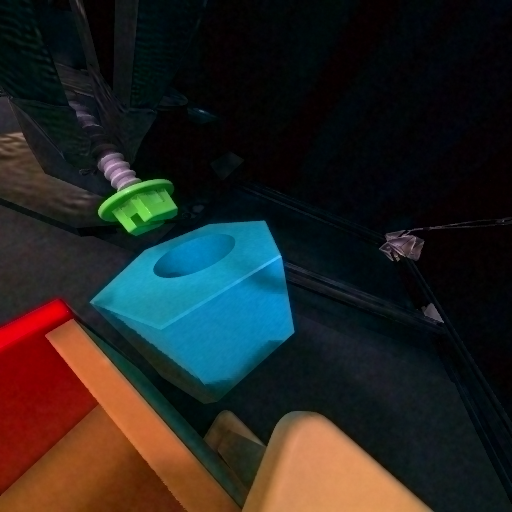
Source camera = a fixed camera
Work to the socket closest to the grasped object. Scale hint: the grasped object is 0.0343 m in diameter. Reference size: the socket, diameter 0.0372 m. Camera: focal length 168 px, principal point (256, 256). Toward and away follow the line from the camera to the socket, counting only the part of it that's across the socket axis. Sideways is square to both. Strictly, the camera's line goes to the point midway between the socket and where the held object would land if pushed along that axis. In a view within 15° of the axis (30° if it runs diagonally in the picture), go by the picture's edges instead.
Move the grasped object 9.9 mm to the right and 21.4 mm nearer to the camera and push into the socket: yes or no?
No. Swing the grasped object's back end 9.3 deg to the right and 20.1 deg nearer to the camera, pivoting on its leading end. Then make that move, and slide it straight in.
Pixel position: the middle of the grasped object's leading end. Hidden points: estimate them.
(156, 222)
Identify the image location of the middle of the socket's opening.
(196, 251)
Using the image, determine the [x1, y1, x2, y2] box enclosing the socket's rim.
[153, 234, 235, 277]
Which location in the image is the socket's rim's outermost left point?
(153, 270)
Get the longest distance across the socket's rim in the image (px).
87
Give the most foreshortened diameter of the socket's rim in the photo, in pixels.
32
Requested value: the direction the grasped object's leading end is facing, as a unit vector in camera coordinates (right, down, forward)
[0.51, 0.83, 0.24]
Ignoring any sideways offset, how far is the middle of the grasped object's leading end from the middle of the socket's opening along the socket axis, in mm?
13.9 mm
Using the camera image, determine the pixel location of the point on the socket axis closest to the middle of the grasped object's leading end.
(182, 223)
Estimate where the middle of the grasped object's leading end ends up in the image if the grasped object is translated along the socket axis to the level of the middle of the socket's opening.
(169, 247)
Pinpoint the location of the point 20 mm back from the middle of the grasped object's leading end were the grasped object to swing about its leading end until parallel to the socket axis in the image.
(133, 179)
